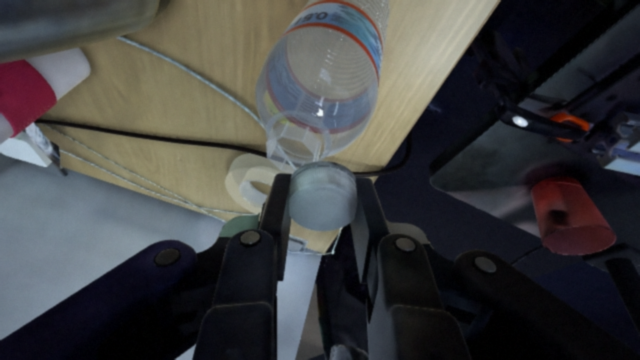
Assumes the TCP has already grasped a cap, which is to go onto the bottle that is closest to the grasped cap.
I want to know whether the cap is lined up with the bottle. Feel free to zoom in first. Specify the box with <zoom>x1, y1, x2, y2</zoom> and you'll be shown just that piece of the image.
<zoom>220, 80, 400, 260</zoom>
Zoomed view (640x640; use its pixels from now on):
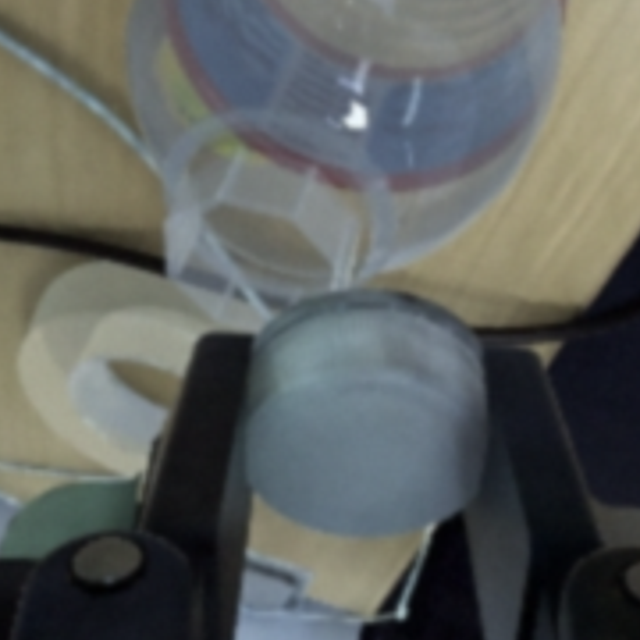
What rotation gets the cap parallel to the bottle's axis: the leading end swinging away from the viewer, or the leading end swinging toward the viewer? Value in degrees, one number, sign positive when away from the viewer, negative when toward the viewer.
-10
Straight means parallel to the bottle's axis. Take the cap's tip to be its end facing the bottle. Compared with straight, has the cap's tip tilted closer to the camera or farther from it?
Farther from the camera.
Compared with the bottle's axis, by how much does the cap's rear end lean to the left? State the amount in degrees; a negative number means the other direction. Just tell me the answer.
-10
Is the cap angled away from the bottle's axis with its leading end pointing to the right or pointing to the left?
left
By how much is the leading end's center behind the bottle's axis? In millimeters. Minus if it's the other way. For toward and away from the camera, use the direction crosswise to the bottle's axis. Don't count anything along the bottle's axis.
2.3
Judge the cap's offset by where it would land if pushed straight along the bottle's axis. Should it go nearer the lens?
Yes
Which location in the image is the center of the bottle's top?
(253, 271)
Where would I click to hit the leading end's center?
(365, 384)
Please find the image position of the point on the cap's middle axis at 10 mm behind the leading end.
(366, 447)
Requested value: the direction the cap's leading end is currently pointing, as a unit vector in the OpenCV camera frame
[0.00, -0.67, 0.74]
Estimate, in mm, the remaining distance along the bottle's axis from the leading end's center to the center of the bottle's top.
8.9 mm
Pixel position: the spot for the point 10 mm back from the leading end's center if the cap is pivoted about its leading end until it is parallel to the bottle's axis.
(346, 453)
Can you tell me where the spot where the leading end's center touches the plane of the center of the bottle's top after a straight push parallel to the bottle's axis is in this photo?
(381, 329)
